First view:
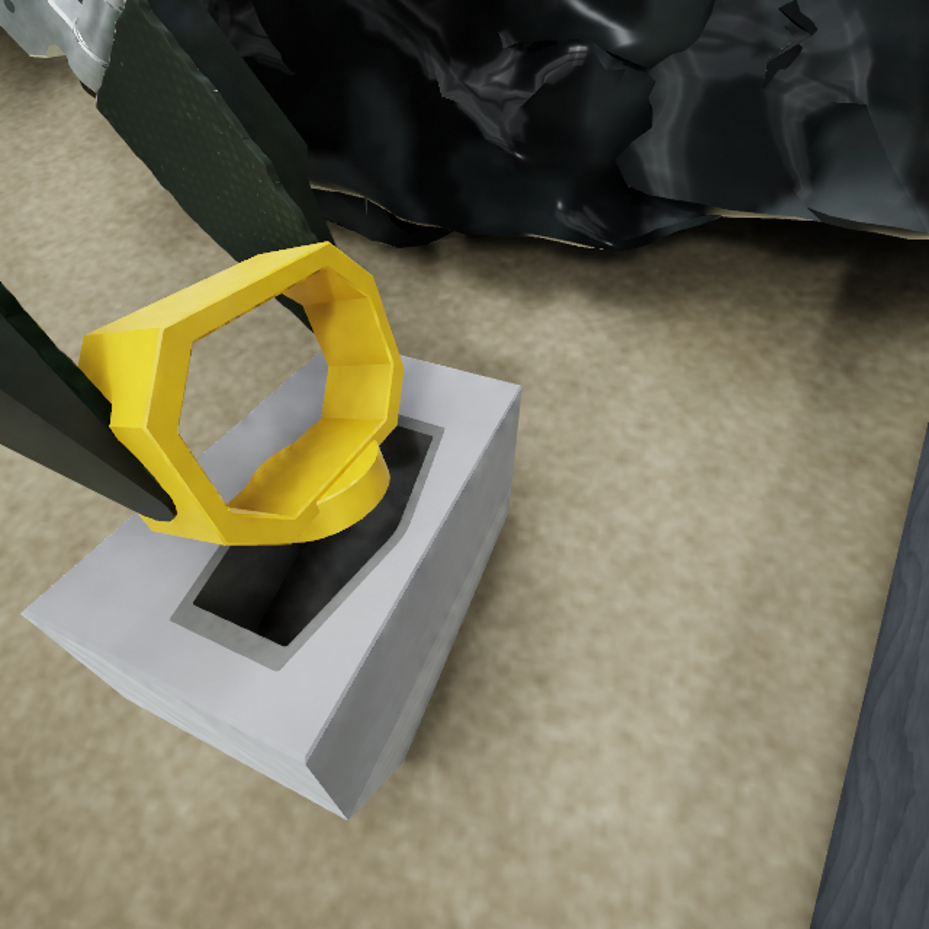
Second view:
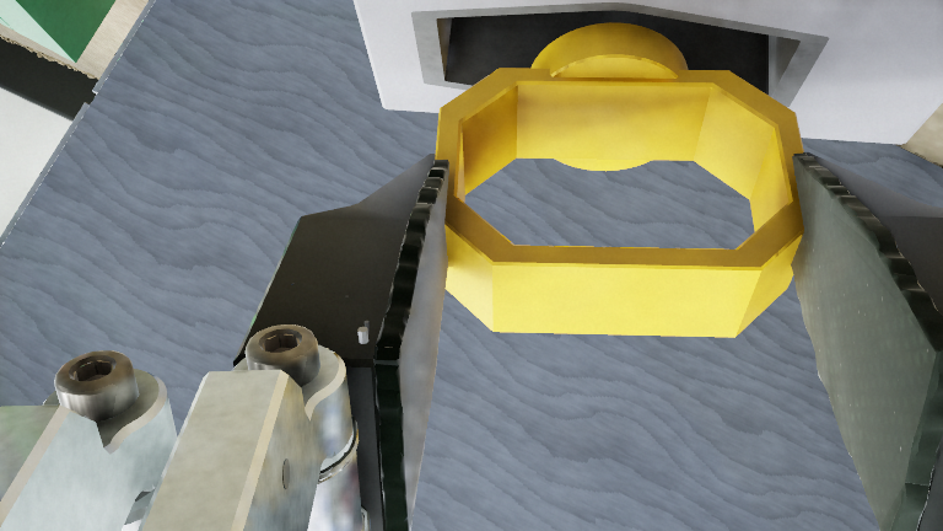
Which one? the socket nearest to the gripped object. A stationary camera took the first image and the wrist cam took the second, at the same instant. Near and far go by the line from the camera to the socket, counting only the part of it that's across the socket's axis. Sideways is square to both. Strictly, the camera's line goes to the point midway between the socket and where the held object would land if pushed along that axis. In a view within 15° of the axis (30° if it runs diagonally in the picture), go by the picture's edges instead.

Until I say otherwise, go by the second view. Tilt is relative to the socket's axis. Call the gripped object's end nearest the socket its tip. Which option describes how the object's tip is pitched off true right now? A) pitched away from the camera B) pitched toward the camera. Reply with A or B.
A

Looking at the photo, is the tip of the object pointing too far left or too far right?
It's pointing too far left.

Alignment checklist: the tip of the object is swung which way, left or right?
left
